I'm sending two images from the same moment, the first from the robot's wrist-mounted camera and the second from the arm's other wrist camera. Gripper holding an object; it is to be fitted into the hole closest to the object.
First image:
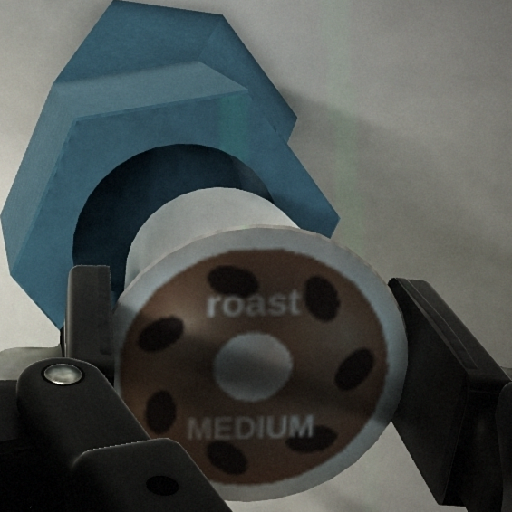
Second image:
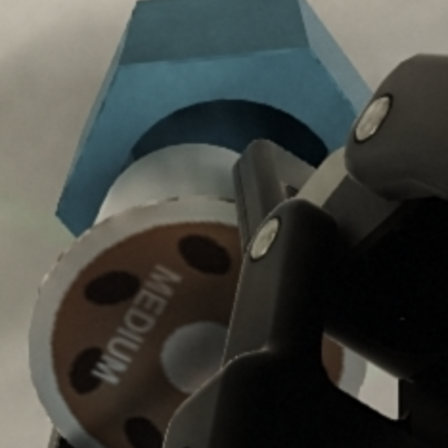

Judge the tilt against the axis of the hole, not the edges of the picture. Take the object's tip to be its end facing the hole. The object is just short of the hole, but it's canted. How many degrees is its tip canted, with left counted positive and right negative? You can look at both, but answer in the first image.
-7°

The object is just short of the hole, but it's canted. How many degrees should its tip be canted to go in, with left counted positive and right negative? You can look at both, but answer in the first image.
+7°

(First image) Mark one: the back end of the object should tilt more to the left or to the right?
right

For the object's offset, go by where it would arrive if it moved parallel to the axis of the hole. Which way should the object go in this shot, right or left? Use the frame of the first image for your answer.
It should go left.

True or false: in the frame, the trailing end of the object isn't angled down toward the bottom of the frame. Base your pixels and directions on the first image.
False

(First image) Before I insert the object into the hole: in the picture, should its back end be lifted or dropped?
Lifted

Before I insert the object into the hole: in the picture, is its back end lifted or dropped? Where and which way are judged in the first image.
Dropped

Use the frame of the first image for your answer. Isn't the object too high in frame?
No

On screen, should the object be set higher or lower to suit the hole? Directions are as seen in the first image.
higher
